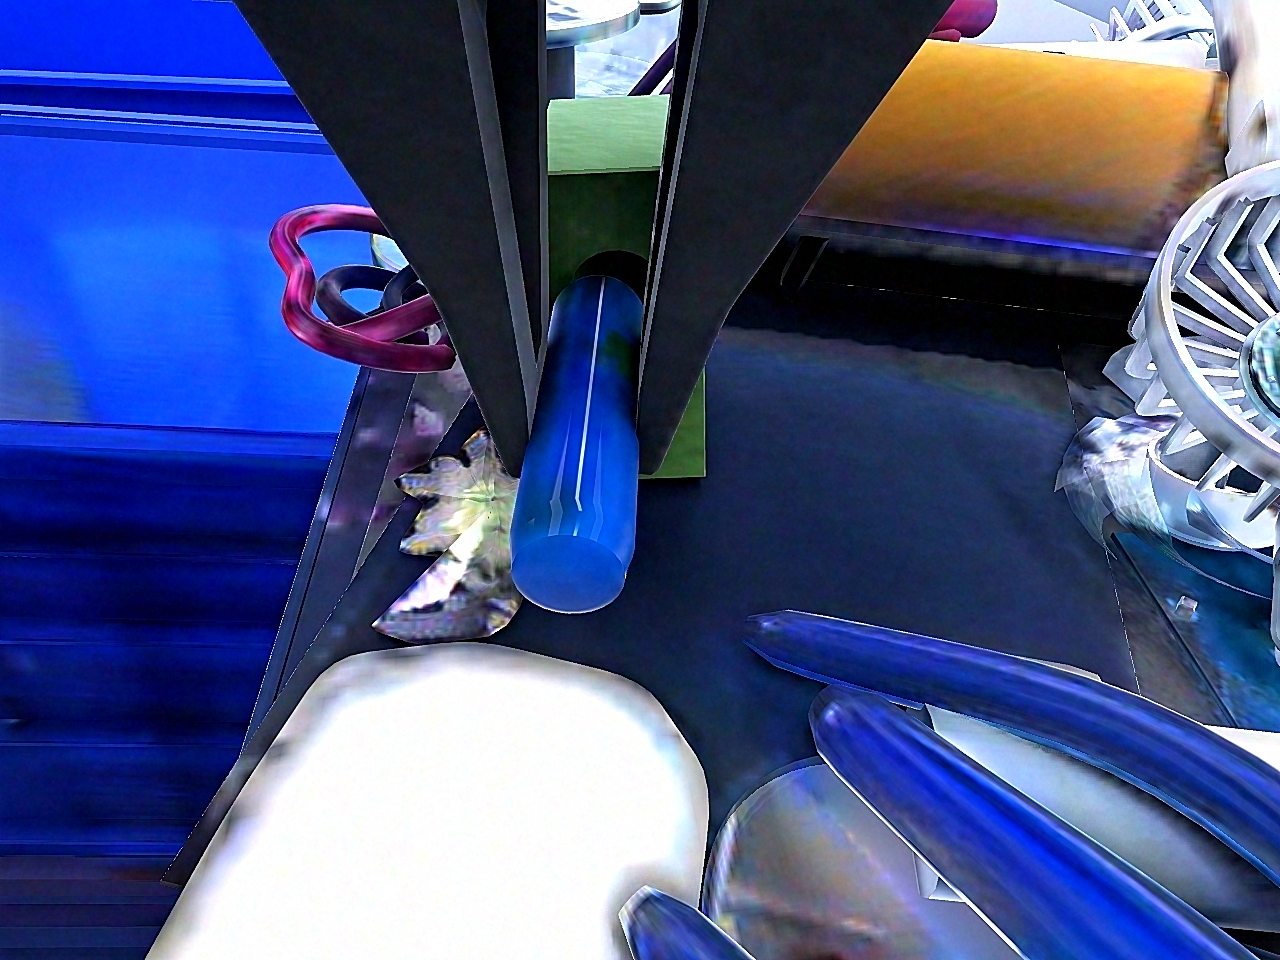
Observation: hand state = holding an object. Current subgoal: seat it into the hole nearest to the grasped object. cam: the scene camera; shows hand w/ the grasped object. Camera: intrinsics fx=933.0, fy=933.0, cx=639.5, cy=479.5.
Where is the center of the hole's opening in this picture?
[617, 295]
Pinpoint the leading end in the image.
[599, 311]
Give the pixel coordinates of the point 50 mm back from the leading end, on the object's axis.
[574, 535]
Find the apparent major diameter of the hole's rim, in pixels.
96 px
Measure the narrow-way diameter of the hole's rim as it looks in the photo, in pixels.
88 px
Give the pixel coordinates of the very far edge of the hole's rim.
[613, 338]
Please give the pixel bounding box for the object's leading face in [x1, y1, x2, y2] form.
[554, 270, 644, 349]
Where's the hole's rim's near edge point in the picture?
[621, 250]
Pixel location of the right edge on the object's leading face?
[644, 315]
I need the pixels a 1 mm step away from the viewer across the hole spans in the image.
5.9
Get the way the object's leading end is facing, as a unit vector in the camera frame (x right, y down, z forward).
[0.03, -0.65, 0.76]
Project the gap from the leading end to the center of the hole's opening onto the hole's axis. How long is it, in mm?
2 mm
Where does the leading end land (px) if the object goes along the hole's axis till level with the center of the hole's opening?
[600, 306]
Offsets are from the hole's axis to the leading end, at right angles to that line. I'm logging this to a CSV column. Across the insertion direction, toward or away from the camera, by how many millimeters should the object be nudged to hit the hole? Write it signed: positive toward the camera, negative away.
2
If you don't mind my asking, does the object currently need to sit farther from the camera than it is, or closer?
closer
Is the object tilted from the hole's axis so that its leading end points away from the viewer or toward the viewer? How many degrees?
Toward, 4°
